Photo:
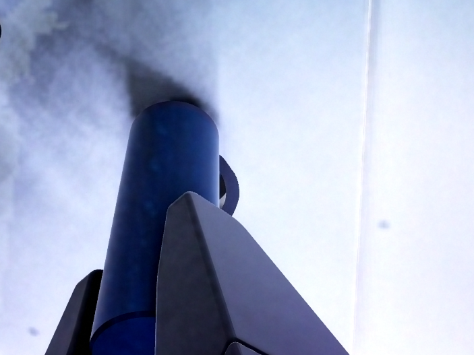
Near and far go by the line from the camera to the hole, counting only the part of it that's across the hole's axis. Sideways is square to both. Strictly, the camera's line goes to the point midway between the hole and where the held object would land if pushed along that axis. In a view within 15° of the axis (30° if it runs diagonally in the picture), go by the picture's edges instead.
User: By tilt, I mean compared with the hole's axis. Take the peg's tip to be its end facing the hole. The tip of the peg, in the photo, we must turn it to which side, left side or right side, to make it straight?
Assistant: right

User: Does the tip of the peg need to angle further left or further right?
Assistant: Further right

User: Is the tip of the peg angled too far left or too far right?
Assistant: Too far left

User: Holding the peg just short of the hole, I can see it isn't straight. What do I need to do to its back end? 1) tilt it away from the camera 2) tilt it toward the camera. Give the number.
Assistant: 2

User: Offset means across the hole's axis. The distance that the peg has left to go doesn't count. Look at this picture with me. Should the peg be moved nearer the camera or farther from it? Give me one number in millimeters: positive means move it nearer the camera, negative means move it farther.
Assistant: -11.1 mm

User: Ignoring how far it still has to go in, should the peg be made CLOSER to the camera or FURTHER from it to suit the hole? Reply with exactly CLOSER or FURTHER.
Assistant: FURTHER

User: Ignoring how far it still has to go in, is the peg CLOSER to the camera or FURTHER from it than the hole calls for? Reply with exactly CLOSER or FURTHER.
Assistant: CLOSER

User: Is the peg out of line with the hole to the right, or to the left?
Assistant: left
